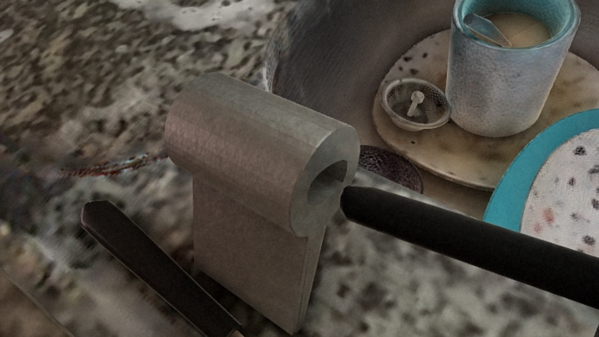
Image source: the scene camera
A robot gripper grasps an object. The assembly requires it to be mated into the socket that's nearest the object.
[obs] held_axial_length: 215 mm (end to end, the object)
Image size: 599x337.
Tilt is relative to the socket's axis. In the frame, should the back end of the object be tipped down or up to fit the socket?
down
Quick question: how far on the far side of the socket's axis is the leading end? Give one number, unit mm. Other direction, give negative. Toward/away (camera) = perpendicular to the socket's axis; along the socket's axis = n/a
6.7
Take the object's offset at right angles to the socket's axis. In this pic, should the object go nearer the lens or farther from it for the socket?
Nearer
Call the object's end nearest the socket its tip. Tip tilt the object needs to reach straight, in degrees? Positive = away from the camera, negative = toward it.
-14°
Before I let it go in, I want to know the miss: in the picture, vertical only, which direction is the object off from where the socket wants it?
Down
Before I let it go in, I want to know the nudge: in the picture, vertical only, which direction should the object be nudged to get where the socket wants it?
Up
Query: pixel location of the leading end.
(346, 198)
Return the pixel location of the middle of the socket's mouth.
(328, 182)
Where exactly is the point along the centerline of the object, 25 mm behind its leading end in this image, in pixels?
(419, 222)
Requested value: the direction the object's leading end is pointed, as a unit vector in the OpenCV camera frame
[-0.72, -0.22, 0.66]
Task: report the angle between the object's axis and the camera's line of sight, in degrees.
56
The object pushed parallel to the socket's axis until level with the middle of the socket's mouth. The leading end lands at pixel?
(333, 191)
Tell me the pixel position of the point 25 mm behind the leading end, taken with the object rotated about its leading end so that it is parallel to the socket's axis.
(421, 235)
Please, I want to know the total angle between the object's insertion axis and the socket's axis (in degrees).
15
